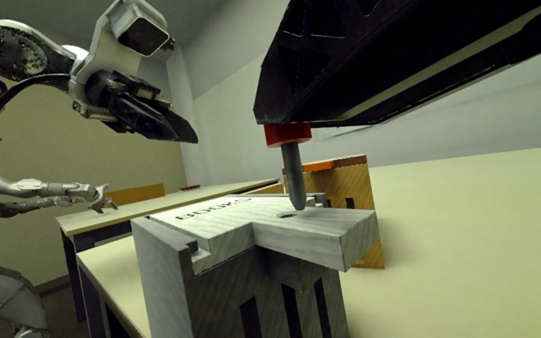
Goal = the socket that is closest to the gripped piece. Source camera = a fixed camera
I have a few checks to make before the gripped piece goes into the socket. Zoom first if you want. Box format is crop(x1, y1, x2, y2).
crop(230, 120, 380, 270)
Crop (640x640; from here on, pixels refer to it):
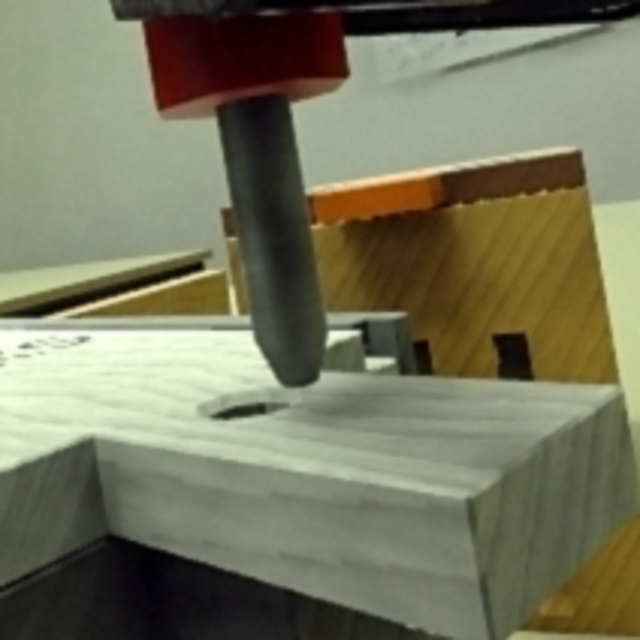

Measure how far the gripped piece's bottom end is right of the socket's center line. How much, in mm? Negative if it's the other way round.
4.5

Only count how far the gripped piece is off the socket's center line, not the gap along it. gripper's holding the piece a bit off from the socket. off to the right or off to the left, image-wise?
to the right

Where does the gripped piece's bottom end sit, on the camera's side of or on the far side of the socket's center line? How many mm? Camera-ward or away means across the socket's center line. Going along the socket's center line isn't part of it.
5.8 mm to the camera's side

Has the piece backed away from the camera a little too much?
No

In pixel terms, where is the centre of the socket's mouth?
(247, 403)

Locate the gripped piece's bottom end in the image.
(299, 384)

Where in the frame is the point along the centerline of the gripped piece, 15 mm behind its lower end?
(268, 199)

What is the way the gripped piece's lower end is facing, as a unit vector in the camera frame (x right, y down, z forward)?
[0.17, 0.99, -0.02]

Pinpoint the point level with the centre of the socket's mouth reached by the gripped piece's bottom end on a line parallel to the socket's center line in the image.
(304, 413)
